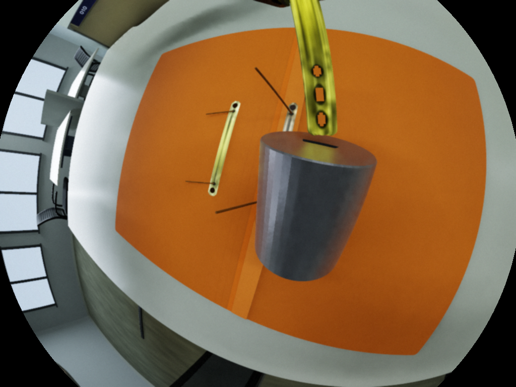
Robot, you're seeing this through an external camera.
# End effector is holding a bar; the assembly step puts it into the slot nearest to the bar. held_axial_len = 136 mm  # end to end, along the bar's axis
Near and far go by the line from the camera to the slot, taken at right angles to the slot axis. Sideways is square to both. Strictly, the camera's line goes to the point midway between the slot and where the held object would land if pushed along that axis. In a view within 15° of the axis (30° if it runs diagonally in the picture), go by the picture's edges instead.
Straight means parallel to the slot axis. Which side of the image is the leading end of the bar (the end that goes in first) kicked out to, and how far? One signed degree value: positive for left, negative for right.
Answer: -11°
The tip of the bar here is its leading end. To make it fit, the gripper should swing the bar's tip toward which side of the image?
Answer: Left
